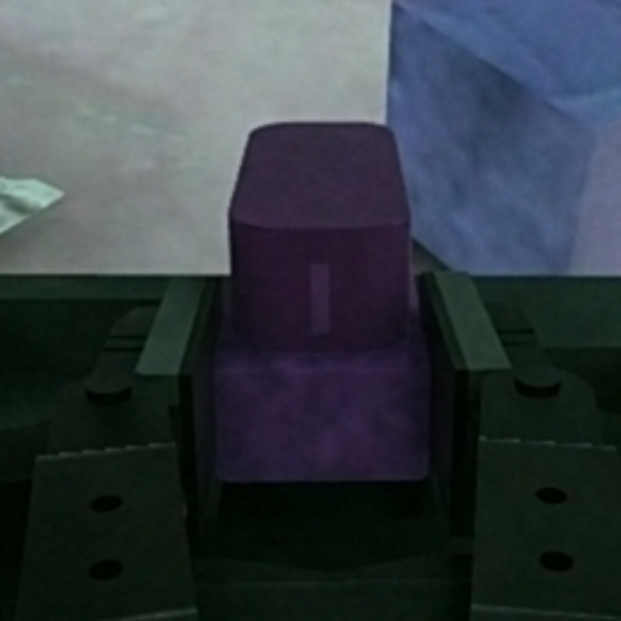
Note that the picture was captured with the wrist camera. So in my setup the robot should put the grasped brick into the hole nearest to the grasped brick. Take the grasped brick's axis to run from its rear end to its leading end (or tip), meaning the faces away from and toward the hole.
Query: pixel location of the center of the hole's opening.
[321, 390]

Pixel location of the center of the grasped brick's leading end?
[323, 376]

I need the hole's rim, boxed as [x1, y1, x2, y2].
[196, 299, 438, 518]

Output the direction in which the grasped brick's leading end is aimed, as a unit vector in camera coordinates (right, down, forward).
[0.01, 0.94, 0.34]

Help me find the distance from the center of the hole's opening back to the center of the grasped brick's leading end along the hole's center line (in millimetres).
3.9 mm

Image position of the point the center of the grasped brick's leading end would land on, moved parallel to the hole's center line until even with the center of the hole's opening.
[323, 396]

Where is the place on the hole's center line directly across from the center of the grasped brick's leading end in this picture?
[321, 370]

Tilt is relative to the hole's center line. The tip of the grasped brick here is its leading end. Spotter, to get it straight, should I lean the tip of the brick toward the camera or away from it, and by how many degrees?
Away from the camera, 3.6°

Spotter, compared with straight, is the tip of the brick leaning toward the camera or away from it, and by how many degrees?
Toward the camera, 3.6°

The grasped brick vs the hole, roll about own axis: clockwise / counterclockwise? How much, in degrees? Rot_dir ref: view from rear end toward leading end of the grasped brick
Counterclockwise, 0.7 degrees

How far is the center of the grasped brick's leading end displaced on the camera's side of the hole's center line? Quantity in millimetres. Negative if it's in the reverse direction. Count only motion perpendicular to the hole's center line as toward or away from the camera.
1.8
